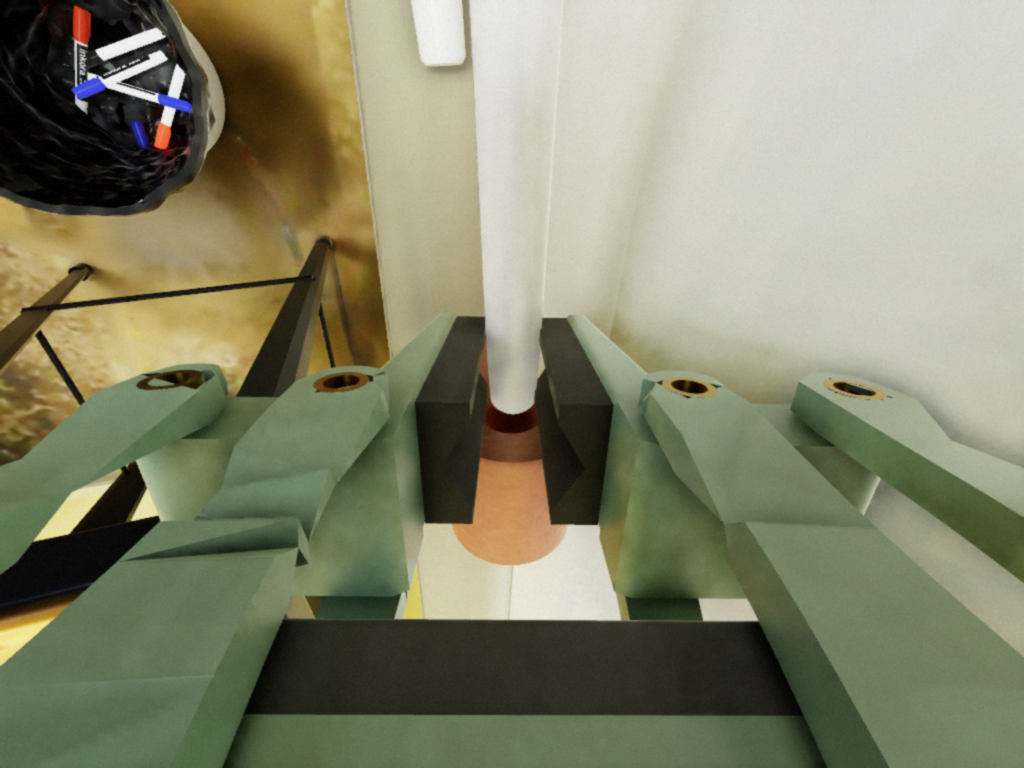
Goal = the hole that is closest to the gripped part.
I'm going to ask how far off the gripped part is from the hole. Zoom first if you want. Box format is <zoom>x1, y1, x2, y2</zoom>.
<zoom>400, 260, 630, 490</zoom>
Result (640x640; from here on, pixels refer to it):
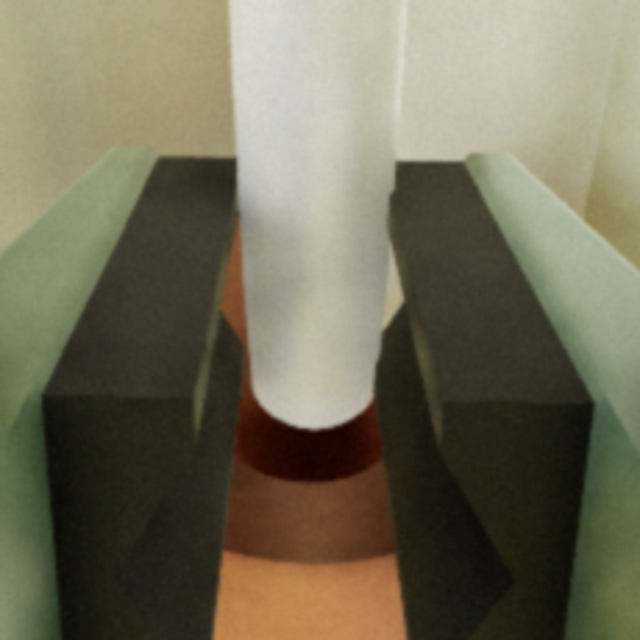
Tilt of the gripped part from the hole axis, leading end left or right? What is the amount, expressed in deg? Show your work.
Leading end at (314, 391)
30 mm back along its center line: (316, 131)
If it were straight, that would be at (320, 97)
The difference has a component of 3.4 px left
At about 12.33 px/mm, that's 3.4 / 12.33 = 0.3 mm
Its tail end leans asin(0.3 / 30) = 1° that way, so its leading end points right
Final answer: Right, 1 degree
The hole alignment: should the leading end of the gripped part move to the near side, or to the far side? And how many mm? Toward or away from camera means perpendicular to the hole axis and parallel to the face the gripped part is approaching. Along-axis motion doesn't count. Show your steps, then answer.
Leading end at (314, 391), hole at (312, 427)
Gap along the axis ≈ 4.5 mm
Pushed straight in, it lands at (313, 428)
Its miss has a component of 1.1 px to the near side
Scale that way ≈ 6.11 px/mm
Offset = 1.1 / 6.11 = 0.2 mm
Final answer: Far side, 0.2 mm
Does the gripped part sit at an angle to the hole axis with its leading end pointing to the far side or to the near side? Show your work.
If it were straight, the gripped part would be seen about 54° from end-on
It's seen about 43° from end-on
Its tail end leans 54 - 43 = 11° to the near side, so its leading end points to the far side
Final answer: Far side
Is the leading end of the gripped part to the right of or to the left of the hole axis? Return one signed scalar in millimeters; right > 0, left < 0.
0.2
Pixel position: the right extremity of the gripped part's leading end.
(376, 392)
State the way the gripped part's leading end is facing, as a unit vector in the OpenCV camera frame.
[0.00, 0.71, 0.70]
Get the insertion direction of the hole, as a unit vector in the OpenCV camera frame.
[-0.02, 0.84, 0.55]
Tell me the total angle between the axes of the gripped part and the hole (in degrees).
11 degrees
